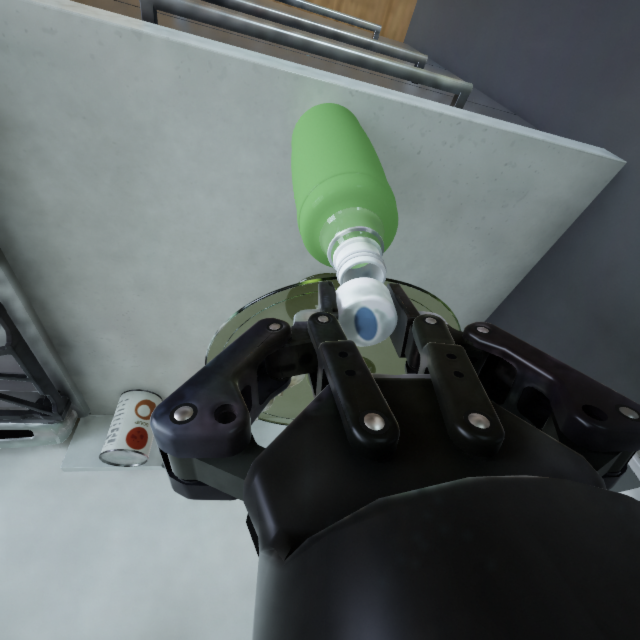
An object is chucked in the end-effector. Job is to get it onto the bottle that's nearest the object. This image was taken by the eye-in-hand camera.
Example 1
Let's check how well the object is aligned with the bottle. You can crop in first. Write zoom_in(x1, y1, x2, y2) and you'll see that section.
zoom_in(280, 220, 420, 360)
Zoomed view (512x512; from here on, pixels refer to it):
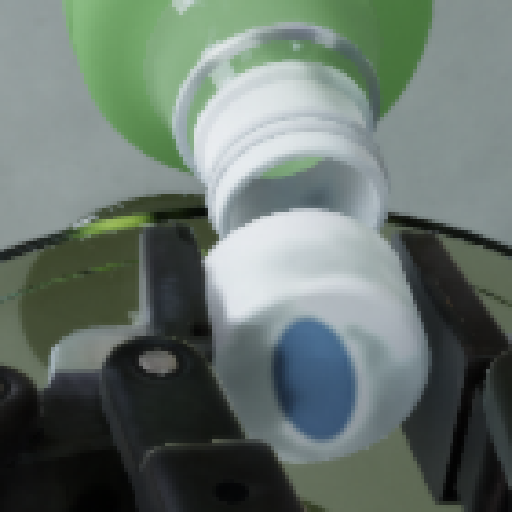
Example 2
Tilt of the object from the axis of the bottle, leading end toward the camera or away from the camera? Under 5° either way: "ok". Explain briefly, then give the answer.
Leading end at (295, 303)
10 mm back along its center line: (306, 348)
If it were straight, that would be at (309, 357)
The difference has a component of 8.7 px toward the camera
At about 5.01 px/mm, that's 8.7 / 5.01 = 1.7 mm
Its rear end leans asin(1.7 / 10) = 10° that way, so its leading end points away from the camera
Answer: away
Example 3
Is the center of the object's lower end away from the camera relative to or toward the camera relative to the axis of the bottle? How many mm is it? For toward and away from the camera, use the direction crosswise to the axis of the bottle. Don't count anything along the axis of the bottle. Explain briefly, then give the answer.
Leading end at (295, 303), bottle at (303, 217)
Gap along the axis ≈ 19.4 mm
Pushed straight on, it lands at (272, 211)
Its miss has a component of 14.7 px toward the camera
Scale that way ≈ 4.99 px/mm
Offset = 14.7 / 4.99 = 2.9 mm
Answer: 2.9 mm toward
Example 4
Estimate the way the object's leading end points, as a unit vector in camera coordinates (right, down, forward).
[-0.04, -0.62, 0.78]
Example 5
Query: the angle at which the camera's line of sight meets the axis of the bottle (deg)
43
